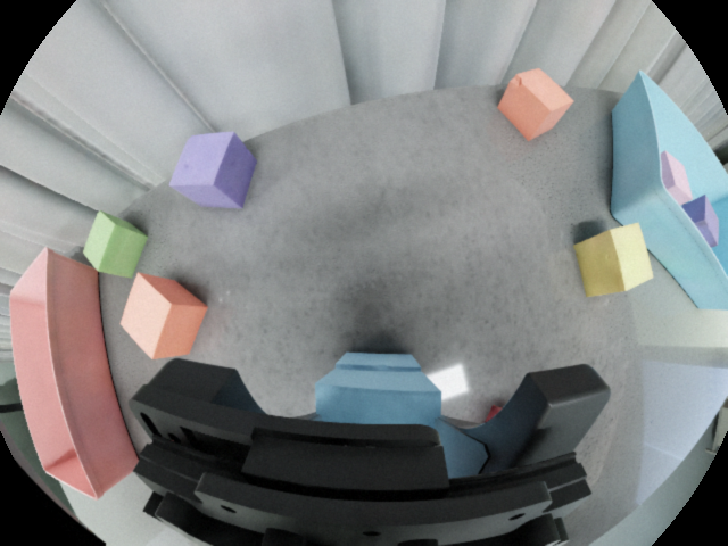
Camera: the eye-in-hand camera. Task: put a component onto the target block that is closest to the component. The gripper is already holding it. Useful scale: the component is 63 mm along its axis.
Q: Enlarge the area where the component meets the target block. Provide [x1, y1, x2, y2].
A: [300, 350, 440, 490]
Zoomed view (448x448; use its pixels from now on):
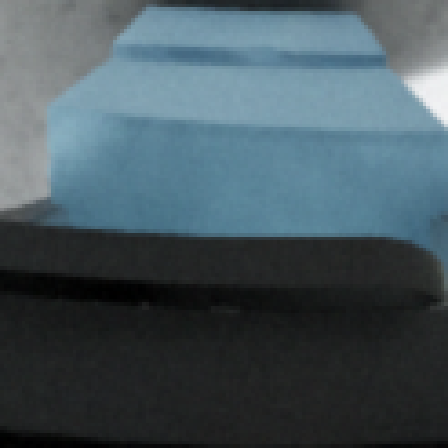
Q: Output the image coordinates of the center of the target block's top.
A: (244, 187)
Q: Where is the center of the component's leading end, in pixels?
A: (245, 196)
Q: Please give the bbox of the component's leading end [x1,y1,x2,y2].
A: [103, 59, 391, 317]
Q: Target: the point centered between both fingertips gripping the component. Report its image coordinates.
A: (241, 207)
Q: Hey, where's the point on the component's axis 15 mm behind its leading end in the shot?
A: (244, 216)
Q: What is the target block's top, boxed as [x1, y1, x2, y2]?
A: [108, 41, 388, 314]
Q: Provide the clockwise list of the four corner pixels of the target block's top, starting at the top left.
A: (111, 41), (388, 48), (370, 314), (108, 305)
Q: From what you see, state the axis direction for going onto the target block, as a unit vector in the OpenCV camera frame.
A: [0.06, 0.15, 0.99]
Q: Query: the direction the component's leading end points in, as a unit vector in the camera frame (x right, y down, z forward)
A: [0.06, 0.22, 0.97]
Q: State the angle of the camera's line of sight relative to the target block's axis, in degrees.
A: 19.9
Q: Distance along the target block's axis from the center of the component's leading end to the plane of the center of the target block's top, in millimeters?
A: 2.9 mm
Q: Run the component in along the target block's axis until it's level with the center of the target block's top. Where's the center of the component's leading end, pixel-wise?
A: (245, 191)
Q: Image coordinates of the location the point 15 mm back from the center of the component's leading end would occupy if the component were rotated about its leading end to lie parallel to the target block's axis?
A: (243, 221)
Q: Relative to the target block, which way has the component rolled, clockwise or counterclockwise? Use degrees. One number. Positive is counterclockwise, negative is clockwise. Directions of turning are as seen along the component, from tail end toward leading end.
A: +0.1
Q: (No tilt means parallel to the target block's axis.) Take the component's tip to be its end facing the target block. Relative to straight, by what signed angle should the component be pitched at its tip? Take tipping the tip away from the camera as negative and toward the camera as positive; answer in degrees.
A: +4.3°
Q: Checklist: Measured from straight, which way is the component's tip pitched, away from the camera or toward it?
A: The tip is pitched 4.3° away from the camera.
